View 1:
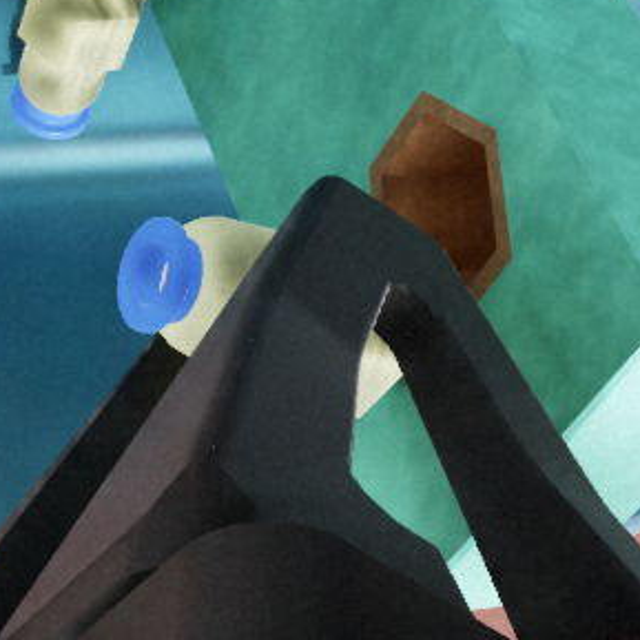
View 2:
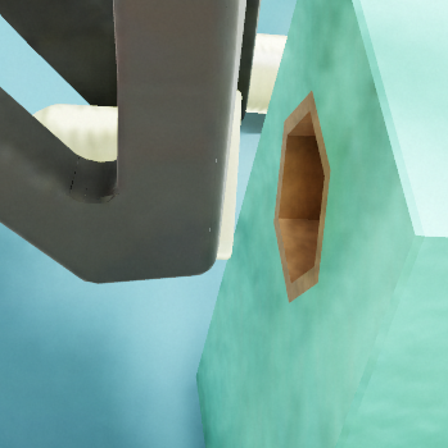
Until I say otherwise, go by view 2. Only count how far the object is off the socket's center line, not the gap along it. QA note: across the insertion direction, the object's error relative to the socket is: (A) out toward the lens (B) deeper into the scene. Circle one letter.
A
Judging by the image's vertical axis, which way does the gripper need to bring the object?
Down
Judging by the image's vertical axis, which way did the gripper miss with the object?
Up
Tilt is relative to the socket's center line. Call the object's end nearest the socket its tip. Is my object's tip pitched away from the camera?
No.
